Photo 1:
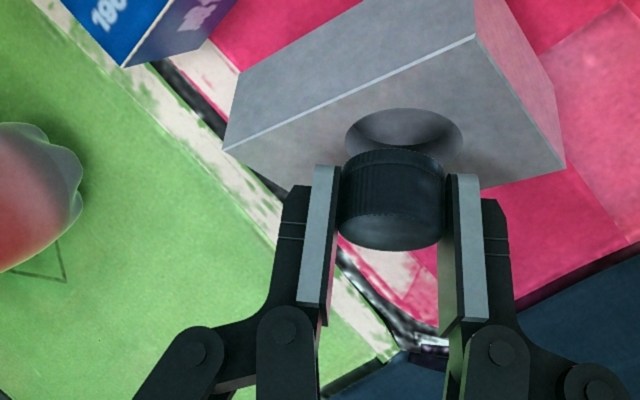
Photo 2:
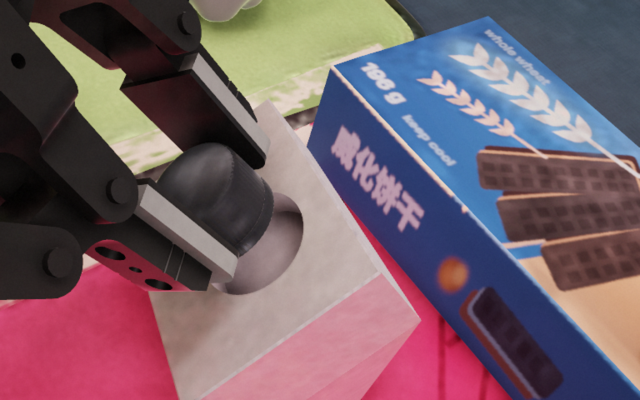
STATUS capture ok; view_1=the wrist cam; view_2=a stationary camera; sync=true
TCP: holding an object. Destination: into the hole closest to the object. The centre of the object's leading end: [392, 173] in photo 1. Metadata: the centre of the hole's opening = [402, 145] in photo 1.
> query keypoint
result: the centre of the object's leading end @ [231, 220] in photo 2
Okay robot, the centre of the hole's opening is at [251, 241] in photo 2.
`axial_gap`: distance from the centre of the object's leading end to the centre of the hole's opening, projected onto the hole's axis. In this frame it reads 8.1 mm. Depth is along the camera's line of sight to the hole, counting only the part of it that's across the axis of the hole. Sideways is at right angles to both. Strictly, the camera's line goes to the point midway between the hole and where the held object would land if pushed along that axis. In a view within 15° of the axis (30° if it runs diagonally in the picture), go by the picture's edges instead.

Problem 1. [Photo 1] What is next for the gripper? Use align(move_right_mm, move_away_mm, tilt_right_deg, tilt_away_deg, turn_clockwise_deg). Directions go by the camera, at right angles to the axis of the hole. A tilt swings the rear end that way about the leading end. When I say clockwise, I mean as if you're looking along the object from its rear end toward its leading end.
align(2.4, -2.1, 0, -3, 0)
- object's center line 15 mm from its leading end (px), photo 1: [390, 224]
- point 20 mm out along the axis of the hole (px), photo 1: [401, 209]
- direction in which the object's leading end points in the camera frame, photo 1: [0.10, -0.90, 0.42]
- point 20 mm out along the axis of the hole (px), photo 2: [211, 204]
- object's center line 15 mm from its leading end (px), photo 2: [197, 191]
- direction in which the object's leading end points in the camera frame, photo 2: [0.48, 0.51, 0.71]
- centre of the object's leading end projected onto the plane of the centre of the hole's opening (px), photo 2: [246, 234]
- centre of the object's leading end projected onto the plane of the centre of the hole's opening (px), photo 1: [393, 149]
